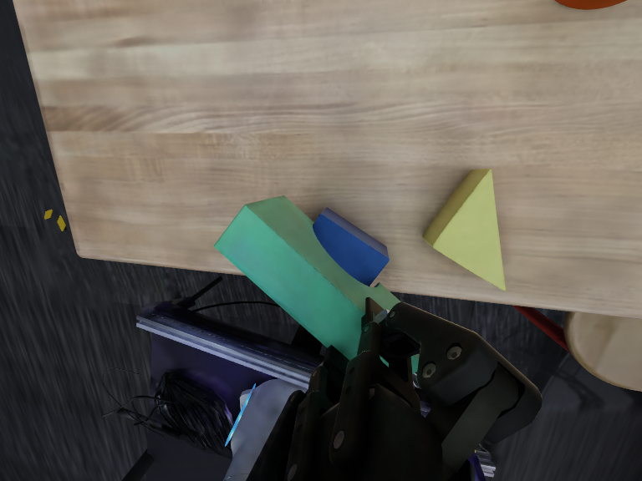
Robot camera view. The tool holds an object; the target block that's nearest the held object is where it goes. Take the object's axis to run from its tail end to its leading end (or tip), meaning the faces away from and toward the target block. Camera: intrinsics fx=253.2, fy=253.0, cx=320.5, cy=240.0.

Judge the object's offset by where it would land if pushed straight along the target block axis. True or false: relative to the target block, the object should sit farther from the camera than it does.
True
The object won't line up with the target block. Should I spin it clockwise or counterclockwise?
Spin it 9° counterclockwise.
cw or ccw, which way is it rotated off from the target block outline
cw
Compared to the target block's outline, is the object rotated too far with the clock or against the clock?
with
